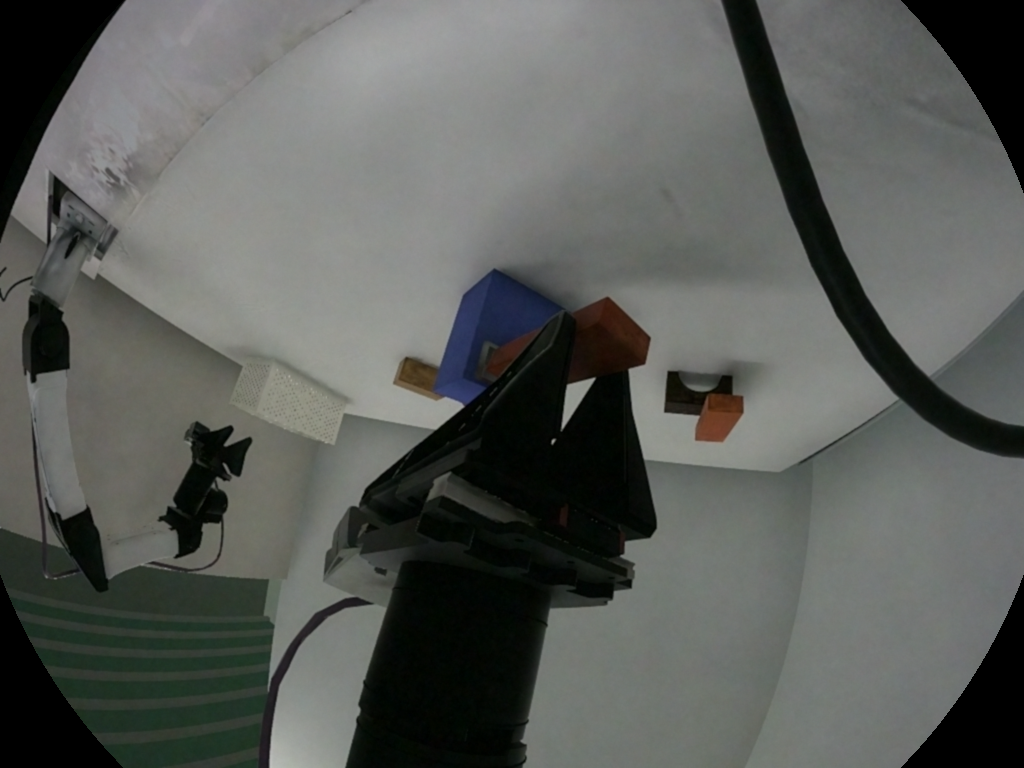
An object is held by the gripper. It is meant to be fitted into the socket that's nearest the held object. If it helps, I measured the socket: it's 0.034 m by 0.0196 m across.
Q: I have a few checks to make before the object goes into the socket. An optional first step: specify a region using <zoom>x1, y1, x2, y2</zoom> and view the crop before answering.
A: <zoom>430, 240, 650, 460</zoom>
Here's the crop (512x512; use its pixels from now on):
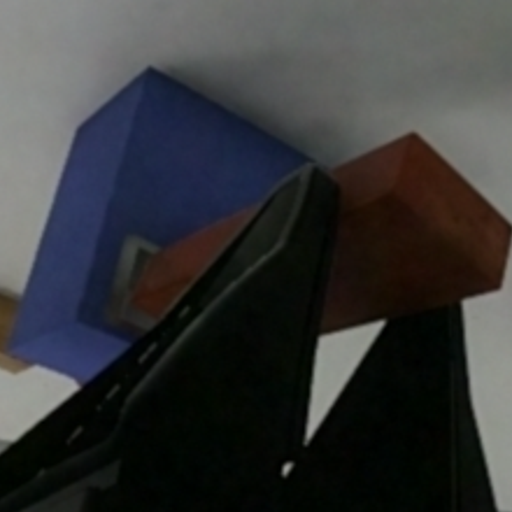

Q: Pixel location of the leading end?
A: [184, 309]

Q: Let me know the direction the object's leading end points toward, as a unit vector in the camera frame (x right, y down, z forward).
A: [-0.54, 0.17, 0.83]

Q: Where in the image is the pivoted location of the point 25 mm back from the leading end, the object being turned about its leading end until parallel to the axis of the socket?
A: [243, 287]

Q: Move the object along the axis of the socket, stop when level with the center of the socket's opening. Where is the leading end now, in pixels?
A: [174, 313]

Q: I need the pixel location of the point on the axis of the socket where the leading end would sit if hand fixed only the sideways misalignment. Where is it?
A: [195, 302]

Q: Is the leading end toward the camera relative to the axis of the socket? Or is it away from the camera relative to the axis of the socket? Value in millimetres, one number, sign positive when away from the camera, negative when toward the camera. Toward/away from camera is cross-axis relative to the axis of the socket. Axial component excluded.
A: -4

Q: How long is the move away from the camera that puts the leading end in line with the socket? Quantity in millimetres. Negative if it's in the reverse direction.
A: 4

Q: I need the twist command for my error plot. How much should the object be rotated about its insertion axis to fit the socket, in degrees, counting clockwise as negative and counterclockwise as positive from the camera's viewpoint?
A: 10°

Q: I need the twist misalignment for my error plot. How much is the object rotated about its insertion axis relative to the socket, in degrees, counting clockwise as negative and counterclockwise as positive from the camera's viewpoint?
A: -10°

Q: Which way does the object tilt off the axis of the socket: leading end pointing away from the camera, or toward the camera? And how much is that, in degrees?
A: 0°
